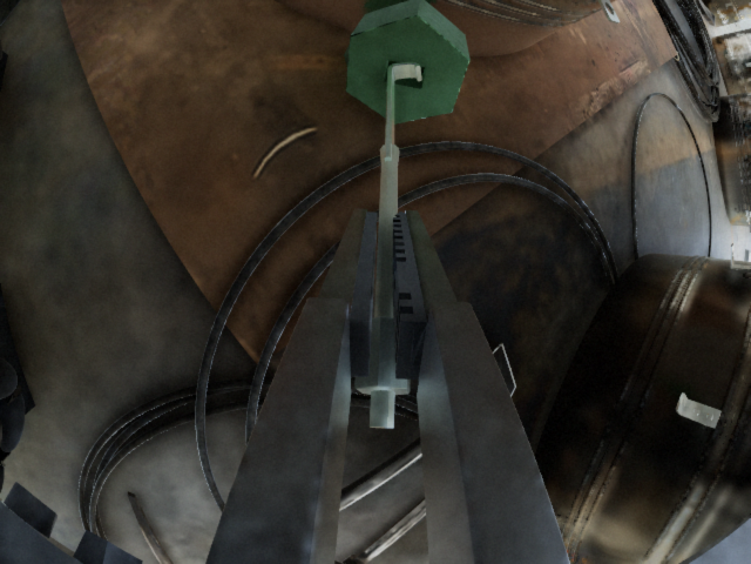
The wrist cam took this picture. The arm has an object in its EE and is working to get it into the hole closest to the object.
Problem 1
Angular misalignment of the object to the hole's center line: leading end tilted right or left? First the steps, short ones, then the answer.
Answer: Leading end at (404, 69)
50 mm back along its center line: (407, 127)
If it were straight, that would be at (392, 125)
The difference has a component of 14.6 px right
At about 2.74 px/mm, that's 14.6 / 2.74 = 5.3 mm
Its back end leans asin(5.3 / 50) = 6° that way, so its leading end points left
So: left
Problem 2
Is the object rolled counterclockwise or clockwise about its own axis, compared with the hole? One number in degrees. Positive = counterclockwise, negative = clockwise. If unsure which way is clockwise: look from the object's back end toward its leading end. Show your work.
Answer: Across its leading end, its midline runs from (391, 71) to (417, 68)
Matched to the hole, that would run from (391, 67) to (417, 71)
So it's rolled about 17° counterclockwise
So: 17
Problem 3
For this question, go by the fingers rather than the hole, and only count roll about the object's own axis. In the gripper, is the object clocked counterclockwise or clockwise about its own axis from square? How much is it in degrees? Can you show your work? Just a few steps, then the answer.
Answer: Across its leading end, its midline runs from (391, 71) to (417, 68)
Square in the fingers, that would run from (391, 68) to (417, 70)
So it's rolled about 11° counterclockwise
So: counterclockwise, 11°
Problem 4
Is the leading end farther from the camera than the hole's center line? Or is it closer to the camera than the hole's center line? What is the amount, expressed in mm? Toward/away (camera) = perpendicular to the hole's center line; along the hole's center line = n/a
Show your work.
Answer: Leading end at (404, 69), hole at (404, 74)
Gap along the axis ≈ 1.4 mm
Pushed straight in, it lands at (404, 68)
Its miss has a component of 6.2 px closer to the camera
Scale that way ≈ 1.75 px/mm
Offset = 6.2 / 1.75 = 3.5 mm
So: closer, 3.5 mm
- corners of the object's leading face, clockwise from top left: (390, 63), (416, 60), (418, 75), (393, 78)
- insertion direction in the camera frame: [0.15, -0.87, 0.46]
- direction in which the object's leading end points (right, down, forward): [0.04, -0.88, 0.47]
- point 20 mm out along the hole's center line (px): (400, 93)
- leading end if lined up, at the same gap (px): (404, 75)
